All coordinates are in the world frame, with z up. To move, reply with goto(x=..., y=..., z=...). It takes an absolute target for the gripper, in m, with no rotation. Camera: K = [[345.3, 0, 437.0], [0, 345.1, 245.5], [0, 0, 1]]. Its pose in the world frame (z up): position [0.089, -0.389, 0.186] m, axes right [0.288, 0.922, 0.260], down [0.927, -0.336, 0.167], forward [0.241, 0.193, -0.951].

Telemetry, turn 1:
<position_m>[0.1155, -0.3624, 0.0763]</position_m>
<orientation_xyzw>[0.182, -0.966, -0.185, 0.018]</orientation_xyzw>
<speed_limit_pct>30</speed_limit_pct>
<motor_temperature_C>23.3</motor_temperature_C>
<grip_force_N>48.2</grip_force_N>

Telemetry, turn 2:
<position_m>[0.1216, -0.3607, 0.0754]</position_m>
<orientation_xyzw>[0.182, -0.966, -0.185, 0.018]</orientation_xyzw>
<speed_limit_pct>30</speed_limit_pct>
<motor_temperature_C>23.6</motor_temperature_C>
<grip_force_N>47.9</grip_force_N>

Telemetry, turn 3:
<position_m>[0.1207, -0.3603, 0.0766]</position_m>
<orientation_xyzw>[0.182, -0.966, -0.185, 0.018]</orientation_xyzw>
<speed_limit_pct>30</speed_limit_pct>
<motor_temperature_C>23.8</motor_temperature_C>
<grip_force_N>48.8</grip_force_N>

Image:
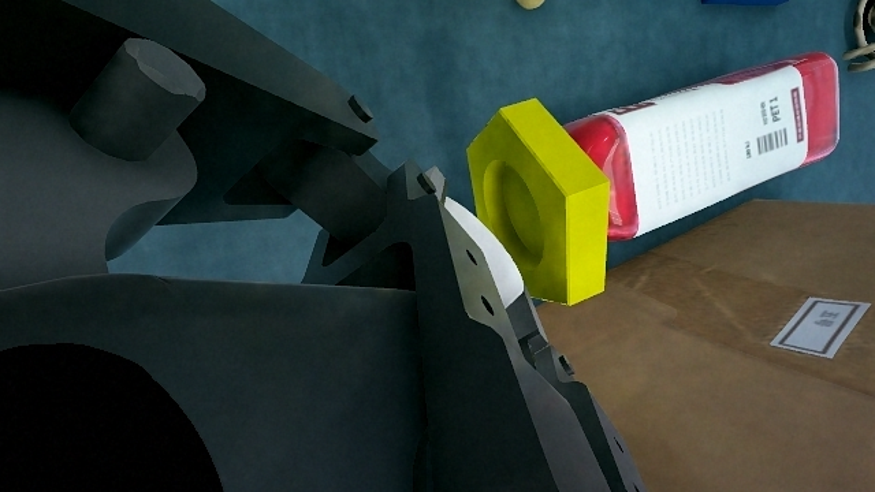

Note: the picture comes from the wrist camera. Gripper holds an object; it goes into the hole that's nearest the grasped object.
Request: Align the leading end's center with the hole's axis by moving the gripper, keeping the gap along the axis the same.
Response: goto(x=0.1190, y=-0.3603, z=0.0626)
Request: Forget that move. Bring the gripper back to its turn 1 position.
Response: goto(x=0.1155, y=-0.3624, z=0.0763)
